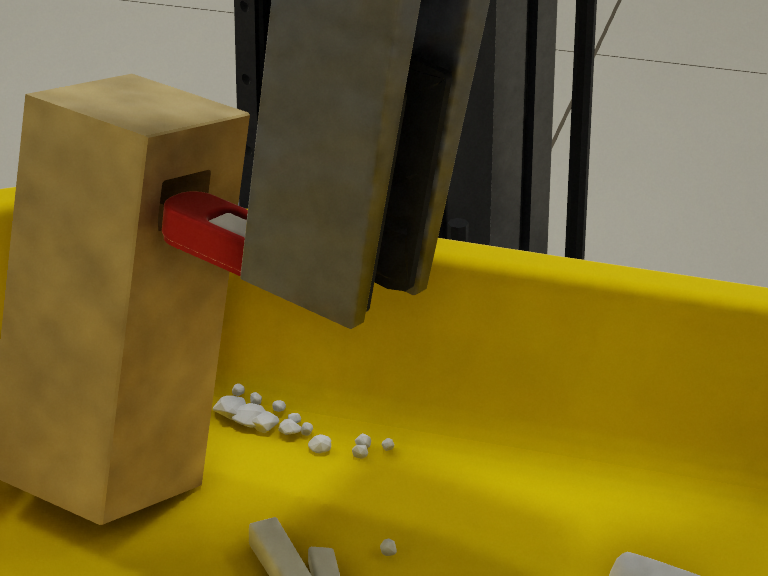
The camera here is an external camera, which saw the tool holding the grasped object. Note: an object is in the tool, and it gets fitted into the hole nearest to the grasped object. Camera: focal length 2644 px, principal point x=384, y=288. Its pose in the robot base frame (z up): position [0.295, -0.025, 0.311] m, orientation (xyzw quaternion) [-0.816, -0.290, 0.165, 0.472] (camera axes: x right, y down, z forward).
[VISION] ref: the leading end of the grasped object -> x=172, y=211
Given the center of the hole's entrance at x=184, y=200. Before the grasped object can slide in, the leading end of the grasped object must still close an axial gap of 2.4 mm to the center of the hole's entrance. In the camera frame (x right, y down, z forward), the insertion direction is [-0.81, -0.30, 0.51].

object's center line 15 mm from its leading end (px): x=233, y=238
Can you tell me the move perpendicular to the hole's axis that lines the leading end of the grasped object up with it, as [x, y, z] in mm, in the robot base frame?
[-0.3, 6.4, -1.0]
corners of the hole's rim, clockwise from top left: x=162, y=181, x=211, y=168, x=205, y=218, x=156, y=231
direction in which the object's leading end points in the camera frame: [-0.81, -0.35, 0.48]
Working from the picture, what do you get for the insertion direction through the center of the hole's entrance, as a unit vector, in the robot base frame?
[-1.00, -0.05, 0.00]
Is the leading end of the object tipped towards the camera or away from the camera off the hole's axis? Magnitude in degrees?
towards, 1.6 deg
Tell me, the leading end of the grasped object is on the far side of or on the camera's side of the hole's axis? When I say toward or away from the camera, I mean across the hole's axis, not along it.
camera's side
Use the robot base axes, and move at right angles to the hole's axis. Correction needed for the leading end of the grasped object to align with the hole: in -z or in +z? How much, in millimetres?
-z, 1.0 mm
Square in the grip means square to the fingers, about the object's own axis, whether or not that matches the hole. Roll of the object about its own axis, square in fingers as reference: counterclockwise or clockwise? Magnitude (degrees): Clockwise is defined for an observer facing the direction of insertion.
counterclockwise, 1.2 deg
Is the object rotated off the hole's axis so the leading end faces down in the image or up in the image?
up
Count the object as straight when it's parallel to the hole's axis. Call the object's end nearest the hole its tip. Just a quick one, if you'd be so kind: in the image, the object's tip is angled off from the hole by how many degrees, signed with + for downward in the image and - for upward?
-2.9°
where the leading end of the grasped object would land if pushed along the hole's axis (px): x=162, y=208
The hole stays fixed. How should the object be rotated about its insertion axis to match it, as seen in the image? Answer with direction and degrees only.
clockwise 6.5 degrees
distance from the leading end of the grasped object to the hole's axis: 6.5 mm
